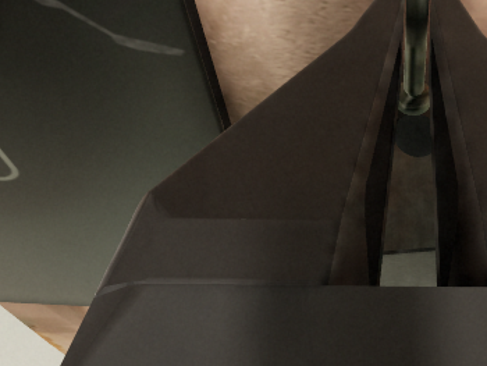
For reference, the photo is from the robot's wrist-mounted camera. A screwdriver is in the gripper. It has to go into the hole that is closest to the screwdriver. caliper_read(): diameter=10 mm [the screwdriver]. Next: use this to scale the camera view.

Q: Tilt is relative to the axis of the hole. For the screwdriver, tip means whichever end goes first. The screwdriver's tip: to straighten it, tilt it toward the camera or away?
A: Away, by 3°.

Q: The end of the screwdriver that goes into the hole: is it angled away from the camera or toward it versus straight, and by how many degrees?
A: Toward the camera, 3°
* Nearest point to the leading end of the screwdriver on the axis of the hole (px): (418,129)

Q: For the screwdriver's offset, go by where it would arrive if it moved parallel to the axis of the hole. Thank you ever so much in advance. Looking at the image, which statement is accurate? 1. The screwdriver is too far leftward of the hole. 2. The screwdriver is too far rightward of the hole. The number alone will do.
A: 1

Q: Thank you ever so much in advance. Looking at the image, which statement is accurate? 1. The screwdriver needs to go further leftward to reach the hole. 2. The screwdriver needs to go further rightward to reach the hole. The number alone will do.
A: 2
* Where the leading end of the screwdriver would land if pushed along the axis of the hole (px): (411,107)

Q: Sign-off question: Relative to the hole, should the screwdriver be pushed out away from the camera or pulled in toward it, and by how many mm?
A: In toward the camera, 7.6 mm

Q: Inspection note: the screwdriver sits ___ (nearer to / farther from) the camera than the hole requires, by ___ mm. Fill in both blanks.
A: Farther from, 7.6 mm
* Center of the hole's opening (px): (416,134)
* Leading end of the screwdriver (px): (413,102)
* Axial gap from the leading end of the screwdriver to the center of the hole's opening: 2.4 mm
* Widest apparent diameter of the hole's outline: 47 px
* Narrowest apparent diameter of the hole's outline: 42 px
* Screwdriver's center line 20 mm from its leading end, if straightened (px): (426,57)
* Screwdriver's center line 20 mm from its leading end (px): (415,51)
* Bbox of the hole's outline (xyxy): [393, 113, 439, 157]
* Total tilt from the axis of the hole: 10 degrees
